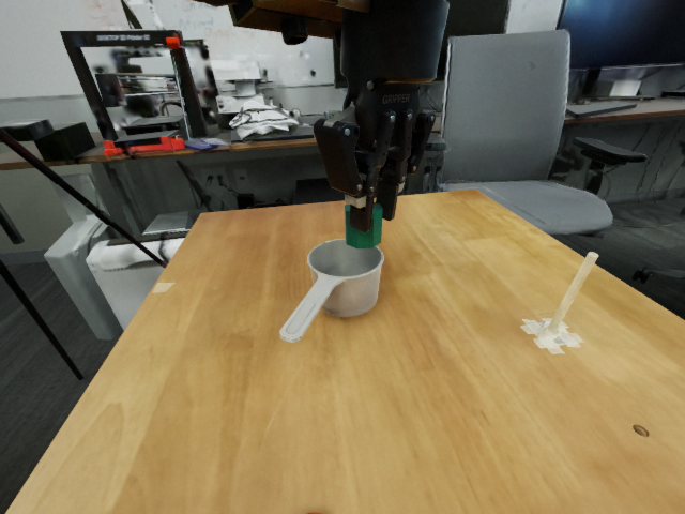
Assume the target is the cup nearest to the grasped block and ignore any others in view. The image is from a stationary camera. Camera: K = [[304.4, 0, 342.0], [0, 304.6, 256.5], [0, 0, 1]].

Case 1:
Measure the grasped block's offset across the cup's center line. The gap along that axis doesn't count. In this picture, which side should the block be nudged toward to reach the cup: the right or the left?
It should be nudged toward the left.

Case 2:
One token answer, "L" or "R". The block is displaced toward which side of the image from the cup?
R

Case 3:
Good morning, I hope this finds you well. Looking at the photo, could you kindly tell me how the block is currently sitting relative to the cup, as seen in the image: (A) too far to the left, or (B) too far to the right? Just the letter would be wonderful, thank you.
B
